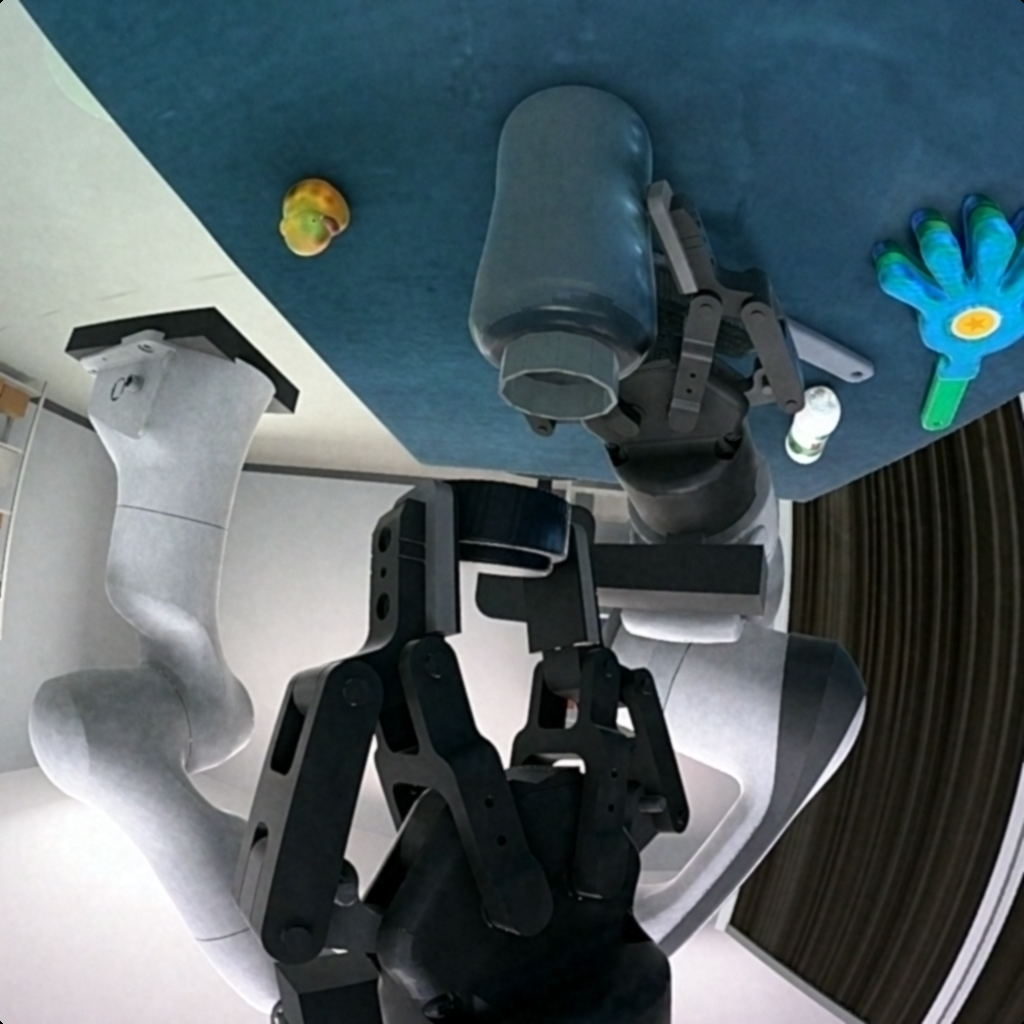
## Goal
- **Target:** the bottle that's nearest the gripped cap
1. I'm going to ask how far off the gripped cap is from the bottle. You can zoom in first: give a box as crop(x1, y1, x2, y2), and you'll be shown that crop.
crop(350, 260, 740, 650)
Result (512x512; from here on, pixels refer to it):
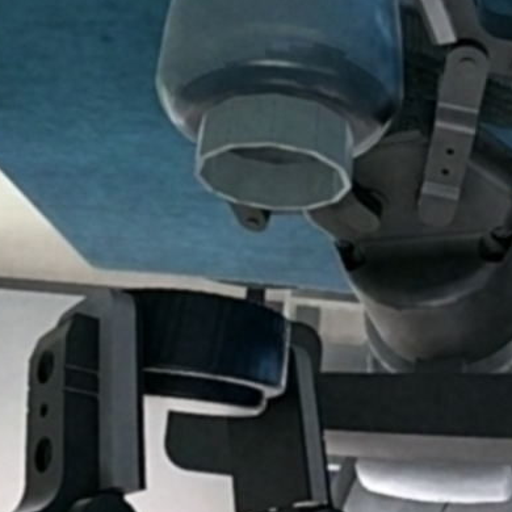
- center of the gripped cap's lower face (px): (193, 312)
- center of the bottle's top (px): (271, 179)
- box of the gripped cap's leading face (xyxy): [98, 284, 290, 335]
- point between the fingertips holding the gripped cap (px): (189, 357)
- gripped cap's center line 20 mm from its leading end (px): (181, 405)
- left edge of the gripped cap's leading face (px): (99, 301)
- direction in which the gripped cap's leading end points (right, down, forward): [0.12, -0.97, 0.20]
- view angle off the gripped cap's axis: 77 degrees
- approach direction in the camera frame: [0.12, -0.98, 0.18]
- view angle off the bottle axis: 66 degrees
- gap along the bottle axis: 32.2 mm
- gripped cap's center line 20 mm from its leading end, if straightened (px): (182, 405)
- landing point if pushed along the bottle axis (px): (211, 176)

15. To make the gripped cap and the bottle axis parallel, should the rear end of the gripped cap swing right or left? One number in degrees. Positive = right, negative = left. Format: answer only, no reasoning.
0

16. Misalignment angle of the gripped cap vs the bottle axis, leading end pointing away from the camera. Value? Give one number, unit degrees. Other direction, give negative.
1

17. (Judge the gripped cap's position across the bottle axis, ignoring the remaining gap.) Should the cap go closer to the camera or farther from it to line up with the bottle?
Closer
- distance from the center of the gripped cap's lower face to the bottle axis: 13.7 mm
